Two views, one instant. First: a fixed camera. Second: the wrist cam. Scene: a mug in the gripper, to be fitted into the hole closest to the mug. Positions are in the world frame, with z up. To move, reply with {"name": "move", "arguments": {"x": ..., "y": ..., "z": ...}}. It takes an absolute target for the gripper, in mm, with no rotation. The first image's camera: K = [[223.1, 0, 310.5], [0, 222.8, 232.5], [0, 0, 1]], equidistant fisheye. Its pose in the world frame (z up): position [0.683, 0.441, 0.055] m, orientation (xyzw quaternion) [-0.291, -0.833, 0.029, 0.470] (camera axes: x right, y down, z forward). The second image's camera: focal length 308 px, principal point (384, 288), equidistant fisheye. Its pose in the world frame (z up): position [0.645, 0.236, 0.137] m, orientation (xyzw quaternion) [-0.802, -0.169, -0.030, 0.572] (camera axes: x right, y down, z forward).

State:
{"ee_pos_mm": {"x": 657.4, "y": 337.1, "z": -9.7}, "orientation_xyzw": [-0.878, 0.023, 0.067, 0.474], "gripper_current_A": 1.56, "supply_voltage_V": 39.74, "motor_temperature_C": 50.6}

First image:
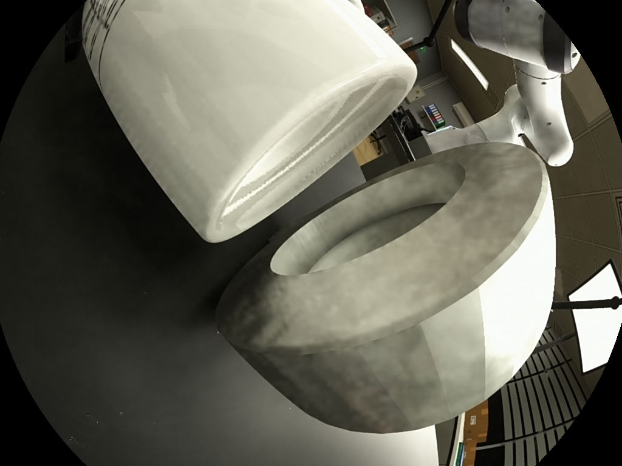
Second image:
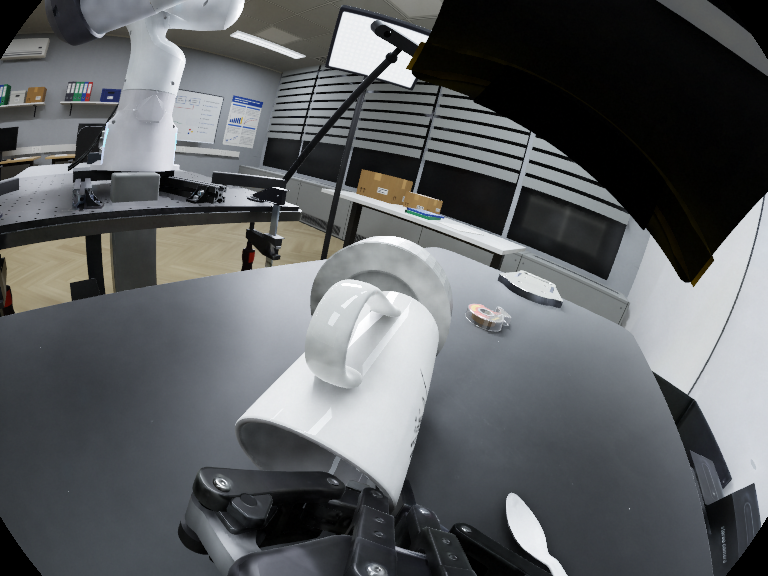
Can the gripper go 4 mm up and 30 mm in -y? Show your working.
Now at {"x": 657.4, "y": 337.1, "z": -9.7}
Move by {"x": 0.0, "y": -30.0, "z": 4.0}
x: 657.4 + 0.0 = 657.4
y: 337.1 - 30.0 = 307.1
z: -9.7 + 4.0 = -5.7
Final answer: {"name": "move", "arguments": {"x": 657.4, "y": 307.1, "z": -5.7}}
